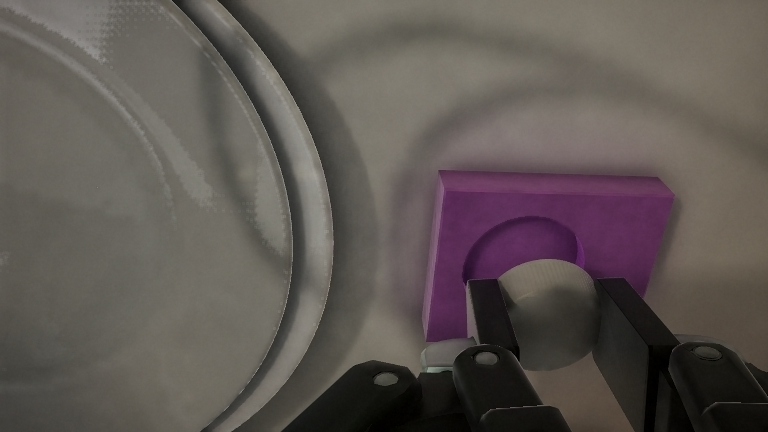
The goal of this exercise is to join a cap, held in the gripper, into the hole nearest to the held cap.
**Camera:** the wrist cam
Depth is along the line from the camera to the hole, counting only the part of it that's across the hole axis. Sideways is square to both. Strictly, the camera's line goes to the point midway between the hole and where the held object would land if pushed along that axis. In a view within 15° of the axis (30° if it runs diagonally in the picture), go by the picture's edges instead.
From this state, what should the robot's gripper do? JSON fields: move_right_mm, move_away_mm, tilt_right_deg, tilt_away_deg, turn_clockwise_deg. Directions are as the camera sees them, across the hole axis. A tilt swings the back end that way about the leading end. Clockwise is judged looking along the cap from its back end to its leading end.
{"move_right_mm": -0.1, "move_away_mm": 2.0, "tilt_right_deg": 3, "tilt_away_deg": -3, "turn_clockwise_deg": 0}
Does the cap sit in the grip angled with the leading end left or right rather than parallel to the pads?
left
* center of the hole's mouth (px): [523, 270]
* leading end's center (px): [539, 305]
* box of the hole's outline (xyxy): [462, 216, 584, 319]
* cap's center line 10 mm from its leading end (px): [549, 332]
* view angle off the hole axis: 37 degrees
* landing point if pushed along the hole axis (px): [521, 264]
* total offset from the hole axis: 2 mm
